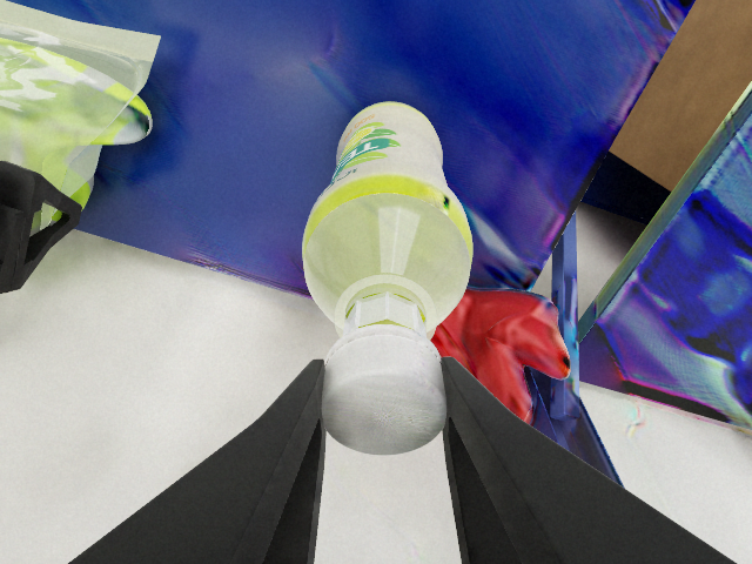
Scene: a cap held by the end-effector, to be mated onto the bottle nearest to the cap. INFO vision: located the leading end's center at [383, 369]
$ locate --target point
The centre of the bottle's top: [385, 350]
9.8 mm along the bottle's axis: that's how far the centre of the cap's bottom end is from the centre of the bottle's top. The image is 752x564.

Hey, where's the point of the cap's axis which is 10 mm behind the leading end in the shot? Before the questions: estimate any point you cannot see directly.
[383, 398]

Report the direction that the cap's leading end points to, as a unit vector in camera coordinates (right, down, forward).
[0.01, -0.56, 0.83]

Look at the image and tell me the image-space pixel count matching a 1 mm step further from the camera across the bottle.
2.7

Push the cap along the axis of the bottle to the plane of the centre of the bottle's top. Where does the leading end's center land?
[383, 346]

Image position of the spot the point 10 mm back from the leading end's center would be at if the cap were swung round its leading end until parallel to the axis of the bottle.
[383, 397]

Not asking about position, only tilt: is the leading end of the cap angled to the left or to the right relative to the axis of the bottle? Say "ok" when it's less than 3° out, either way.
ok

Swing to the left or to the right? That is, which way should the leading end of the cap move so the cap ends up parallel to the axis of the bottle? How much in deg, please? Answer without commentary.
1° right

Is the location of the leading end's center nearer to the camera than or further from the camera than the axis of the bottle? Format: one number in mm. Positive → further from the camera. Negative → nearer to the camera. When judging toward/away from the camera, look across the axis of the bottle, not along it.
-1.5

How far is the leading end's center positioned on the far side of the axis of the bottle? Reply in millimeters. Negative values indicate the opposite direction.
-1.5

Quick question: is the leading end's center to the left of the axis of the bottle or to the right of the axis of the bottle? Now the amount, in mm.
0.5 mm left

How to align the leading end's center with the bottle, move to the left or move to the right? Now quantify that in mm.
0.5 mm right

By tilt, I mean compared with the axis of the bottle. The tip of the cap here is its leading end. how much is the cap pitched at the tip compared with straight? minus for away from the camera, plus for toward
+3°

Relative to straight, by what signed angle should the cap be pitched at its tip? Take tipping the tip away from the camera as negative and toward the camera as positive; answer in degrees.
-3°
